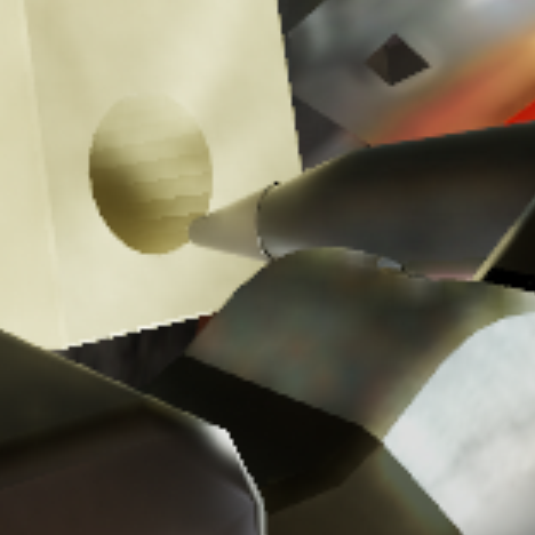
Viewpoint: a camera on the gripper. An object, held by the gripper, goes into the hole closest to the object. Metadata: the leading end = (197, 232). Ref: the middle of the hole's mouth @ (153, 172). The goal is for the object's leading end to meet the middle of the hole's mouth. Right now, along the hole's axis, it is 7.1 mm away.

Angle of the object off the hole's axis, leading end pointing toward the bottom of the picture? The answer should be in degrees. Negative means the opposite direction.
-1
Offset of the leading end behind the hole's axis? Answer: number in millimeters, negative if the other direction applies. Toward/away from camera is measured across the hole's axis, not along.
-2.4
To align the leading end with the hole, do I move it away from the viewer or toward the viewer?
away
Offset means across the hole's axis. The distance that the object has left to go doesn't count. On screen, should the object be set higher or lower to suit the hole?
higher
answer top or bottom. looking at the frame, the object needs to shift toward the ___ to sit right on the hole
top
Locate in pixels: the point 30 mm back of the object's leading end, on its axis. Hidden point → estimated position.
(492, 202)
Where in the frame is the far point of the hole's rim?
(212, 165)
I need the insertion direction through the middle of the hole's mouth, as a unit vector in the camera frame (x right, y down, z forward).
[-0.73, 0.18, 0.66]
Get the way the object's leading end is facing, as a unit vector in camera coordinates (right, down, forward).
[-0.73, 0.17, 0.66]
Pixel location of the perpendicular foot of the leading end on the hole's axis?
(210, 163)
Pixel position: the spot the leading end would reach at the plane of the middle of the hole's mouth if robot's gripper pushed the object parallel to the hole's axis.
(139, 239)
